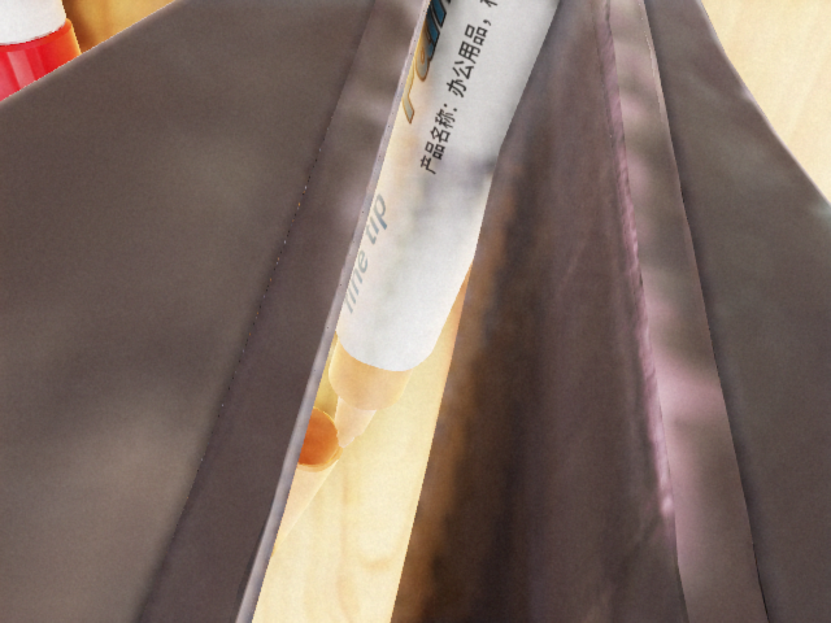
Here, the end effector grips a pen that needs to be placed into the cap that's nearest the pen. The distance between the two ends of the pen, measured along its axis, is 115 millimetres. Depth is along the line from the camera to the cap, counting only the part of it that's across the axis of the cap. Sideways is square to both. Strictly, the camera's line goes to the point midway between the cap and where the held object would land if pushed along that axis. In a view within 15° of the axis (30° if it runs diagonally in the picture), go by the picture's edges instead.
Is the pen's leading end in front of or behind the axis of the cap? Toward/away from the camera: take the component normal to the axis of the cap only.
In front

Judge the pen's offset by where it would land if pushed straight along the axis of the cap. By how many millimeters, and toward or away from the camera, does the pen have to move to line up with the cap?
2.2 mm away from the camera.

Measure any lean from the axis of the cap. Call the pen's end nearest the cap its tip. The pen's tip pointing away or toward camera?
away

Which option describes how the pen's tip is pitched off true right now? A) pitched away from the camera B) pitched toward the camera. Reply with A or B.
A

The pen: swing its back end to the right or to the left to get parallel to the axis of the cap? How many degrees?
7.8° right

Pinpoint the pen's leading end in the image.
(342, 444)

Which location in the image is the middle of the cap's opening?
(304, 433)

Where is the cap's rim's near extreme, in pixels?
(288, 458)

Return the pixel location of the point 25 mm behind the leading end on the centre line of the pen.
(385, 327)

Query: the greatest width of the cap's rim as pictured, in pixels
74

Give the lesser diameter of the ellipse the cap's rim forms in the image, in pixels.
55

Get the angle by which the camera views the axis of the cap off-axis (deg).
42.0

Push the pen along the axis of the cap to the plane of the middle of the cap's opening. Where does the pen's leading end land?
(330, 463)

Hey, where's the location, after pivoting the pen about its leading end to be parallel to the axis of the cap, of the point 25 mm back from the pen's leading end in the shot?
(418, 327)

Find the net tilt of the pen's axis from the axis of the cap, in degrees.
10.1
